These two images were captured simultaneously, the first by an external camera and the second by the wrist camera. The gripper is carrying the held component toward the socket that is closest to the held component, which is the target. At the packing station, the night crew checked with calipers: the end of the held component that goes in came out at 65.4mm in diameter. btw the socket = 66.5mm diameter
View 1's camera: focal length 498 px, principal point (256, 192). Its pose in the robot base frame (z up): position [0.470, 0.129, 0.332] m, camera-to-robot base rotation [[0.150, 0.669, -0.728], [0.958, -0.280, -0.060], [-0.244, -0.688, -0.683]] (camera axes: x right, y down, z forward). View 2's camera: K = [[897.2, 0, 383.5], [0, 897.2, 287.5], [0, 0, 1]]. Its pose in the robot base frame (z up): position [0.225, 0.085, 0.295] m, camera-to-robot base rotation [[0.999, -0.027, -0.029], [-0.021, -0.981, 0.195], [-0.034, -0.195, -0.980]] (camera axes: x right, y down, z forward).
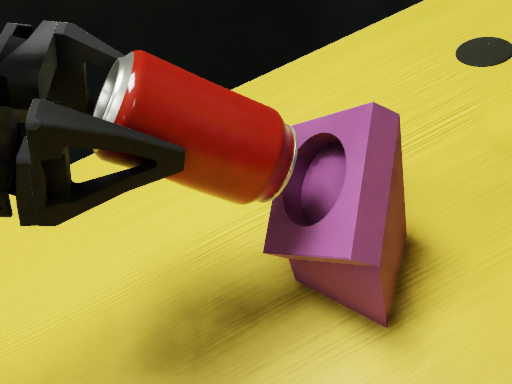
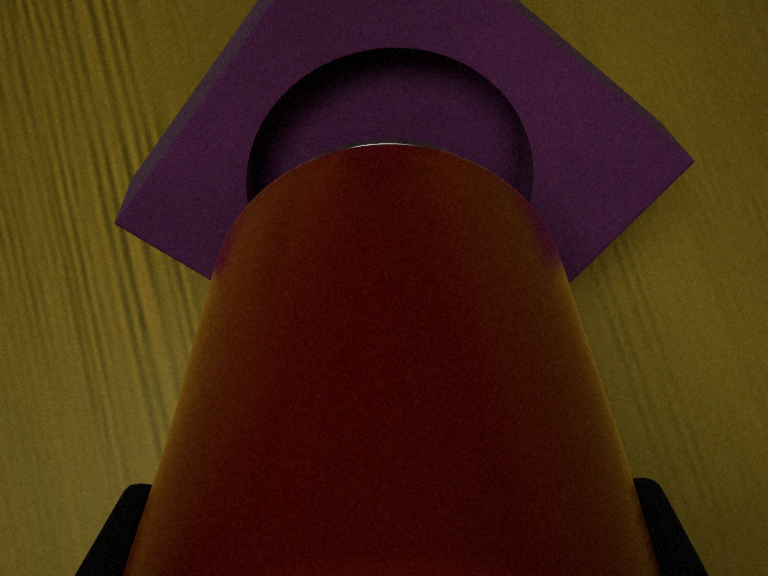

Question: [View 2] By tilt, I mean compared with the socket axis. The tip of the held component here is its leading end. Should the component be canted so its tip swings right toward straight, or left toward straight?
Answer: Left
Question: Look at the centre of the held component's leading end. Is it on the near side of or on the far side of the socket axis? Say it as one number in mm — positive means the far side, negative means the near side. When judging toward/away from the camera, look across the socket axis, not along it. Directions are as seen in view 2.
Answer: 0
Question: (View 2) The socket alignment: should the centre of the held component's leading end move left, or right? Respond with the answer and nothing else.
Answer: Right
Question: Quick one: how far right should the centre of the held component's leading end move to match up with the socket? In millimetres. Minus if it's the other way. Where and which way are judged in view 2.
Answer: +3
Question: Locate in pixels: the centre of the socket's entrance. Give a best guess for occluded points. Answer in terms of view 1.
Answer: (312, 179)
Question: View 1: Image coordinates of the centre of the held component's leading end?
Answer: (274, 163)
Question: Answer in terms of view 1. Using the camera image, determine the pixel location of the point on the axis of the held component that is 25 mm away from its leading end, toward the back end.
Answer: (242, 151)
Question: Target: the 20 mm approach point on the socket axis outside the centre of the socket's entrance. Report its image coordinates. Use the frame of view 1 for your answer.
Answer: (289, 171)
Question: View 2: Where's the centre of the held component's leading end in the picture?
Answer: (387, 259)
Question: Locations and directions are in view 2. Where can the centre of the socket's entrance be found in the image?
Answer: (391, 189)
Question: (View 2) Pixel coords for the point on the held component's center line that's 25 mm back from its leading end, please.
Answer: (387, 331)
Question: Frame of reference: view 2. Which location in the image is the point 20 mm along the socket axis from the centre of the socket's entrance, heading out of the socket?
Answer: (398, 231)
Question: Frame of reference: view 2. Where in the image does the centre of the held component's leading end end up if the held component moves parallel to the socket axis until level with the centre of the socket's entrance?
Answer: (377, 191)
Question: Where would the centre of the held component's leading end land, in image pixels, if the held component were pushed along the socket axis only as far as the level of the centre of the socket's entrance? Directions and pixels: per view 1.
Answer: (310, 176)
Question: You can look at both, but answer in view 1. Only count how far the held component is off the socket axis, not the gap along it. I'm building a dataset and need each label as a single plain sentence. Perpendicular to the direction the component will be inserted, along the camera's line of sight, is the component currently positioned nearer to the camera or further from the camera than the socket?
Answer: It is positioned further from the camera.
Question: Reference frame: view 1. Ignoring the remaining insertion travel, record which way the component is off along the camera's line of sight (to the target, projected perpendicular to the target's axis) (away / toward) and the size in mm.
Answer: Away, 3 mm
